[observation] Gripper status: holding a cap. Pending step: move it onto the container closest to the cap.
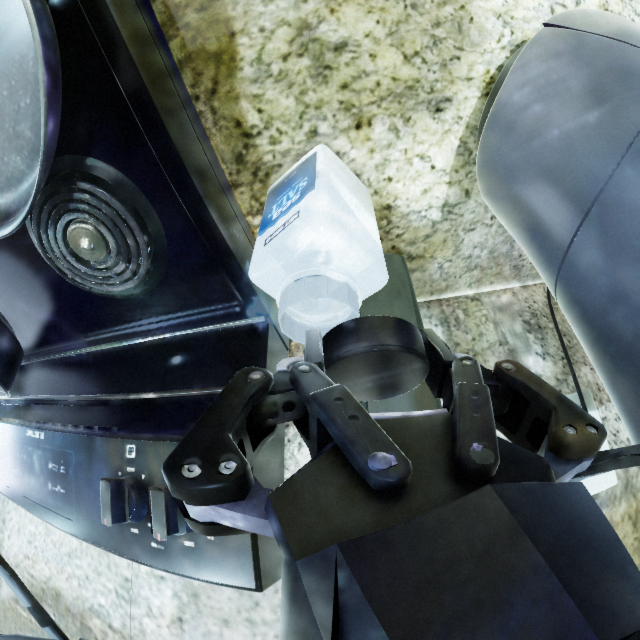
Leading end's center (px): [371, 347]
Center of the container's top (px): [319, 323]
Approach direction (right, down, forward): [-0.01, -0.78, 0.62]
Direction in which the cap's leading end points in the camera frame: [-0.01, -0.79, 0.61]
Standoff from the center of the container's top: 25.5 mm
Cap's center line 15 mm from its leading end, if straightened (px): [373, 372]
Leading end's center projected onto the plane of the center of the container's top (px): [366, 310]
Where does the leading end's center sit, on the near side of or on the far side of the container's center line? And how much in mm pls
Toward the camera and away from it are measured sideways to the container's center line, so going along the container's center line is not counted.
Near side, 9.8 mm
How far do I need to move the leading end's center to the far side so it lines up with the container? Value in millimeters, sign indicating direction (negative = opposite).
9.8
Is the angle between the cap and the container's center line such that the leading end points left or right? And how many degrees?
0°
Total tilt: 0°
